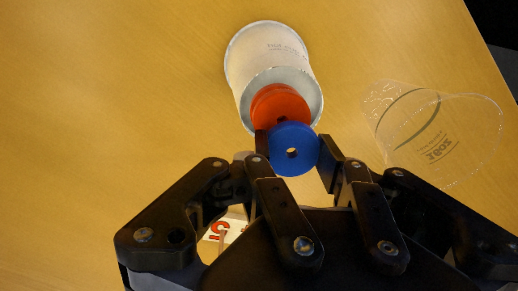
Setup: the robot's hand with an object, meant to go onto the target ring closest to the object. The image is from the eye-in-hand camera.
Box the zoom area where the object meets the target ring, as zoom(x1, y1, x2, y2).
zoom(210, 60, 350, 200)
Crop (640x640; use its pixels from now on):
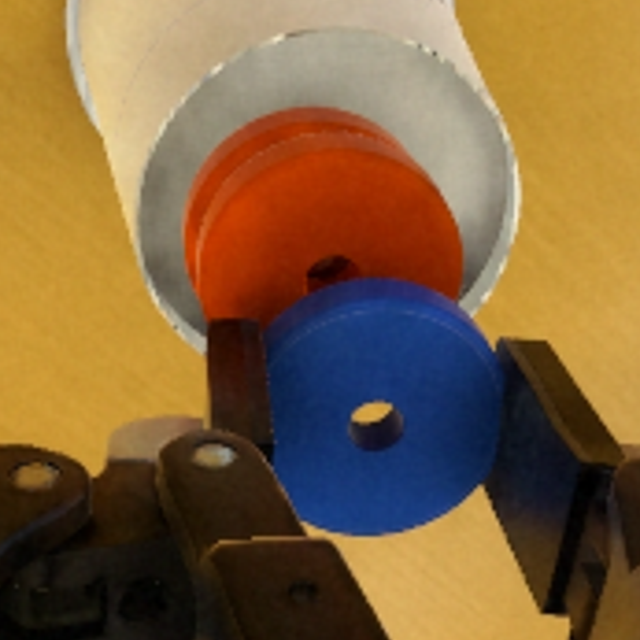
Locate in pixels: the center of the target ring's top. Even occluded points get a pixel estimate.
x=333, y=282
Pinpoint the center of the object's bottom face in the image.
x=366, y=394
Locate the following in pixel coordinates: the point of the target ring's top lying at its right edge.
x=462, y=239
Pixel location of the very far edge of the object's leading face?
x=399, y=498
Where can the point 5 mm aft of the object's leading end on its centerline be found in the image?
x=371, y=411
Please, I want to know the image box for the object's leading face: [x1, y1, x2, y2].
[237, 274, 495, 504]
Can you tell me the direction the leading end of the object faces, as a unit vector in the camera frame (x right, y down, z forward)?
[-0.03, -0.45, 0.89]
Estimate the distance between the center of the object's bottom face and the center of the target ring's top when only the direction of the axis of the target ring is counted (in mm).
3.1 mm
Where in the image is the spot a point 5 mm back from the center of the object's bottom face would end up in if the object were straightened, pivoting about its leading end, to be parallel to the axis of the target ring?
x=372, y=413
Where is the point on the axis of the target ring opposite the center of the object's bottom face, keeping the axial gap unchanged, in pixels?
x=336, y=292
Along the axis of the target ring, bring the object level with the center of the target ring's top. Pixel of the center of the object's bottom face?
x=362, y=383
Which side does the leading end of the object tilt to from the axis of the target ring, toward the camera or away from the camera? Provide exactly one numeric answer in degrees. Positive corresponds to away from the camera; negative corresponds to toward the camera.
5
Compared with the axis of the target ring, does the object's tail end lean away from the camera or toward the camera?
Toward
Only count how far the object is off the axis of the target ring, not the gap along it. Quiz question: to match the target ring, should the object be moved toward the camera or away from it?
Toward it
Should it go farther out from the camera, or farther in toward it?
Farther in toward the camera, 17.5 mm.
